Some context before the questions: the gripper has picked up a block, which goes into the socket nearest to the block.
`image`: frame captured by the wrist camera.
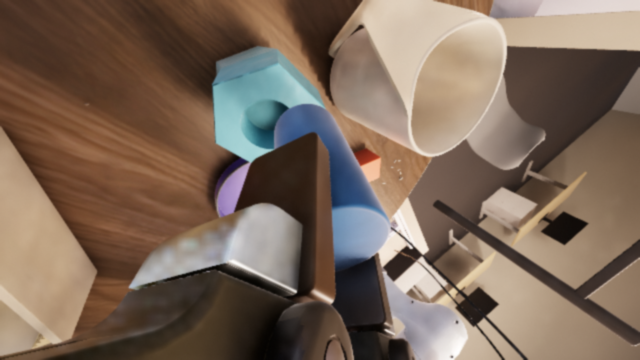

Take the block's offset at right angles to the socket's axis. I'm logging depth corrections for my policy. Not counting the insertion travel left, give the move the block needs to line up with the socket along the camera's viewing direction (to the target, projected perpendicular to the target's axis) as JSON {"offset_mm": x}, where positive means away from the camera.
{"offset_mm": 10}

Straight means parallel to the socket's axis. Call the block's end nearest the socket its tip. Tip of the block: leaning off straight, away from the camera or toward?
Away

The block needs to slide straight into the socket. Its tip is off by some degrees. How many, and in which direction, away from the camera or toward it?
4 degrees, away from the camera.

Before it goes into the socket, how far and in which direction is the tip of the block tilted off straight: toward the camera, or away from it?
4° away from the camera

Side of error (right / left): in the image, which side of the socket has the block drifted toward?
Right
